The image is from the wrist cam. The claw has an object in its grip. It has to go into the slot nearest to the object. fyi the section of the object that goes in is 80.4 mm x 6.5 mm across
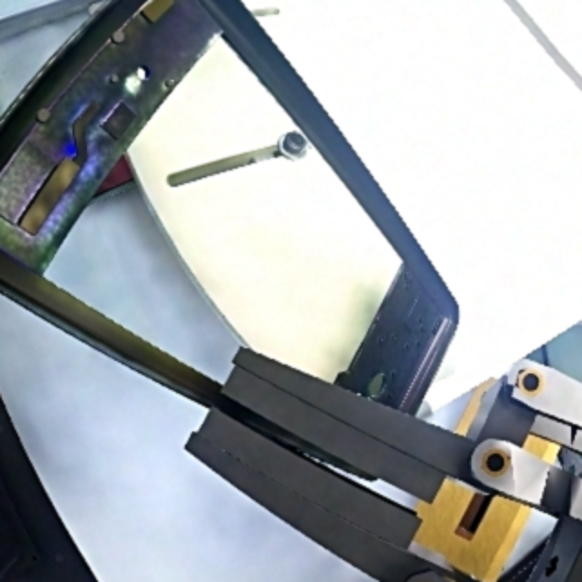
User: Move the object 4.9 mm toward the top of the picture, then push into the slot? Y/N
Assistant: No. Swing the object's rear end 4 degrees toward the top of the picture, pivoting on its leading end. Then make that move, and slide it straight in.
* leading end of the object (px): [419, 395]
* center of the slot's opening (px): [496, 470]
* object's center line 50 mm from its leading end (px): [362, 343]
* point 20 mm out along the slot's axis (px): [488, 461]
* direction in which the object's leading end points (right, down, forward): [0.49, 0.46, 0.74]
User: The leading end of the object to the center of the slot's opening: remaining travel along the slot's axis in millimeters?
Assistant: Unclear at this size: probably 112 to 146 mm. A closer look would settle it.
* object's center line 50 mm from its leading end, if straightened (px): [360, 335]
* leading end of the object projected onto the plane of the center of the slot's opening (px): [499, 477]
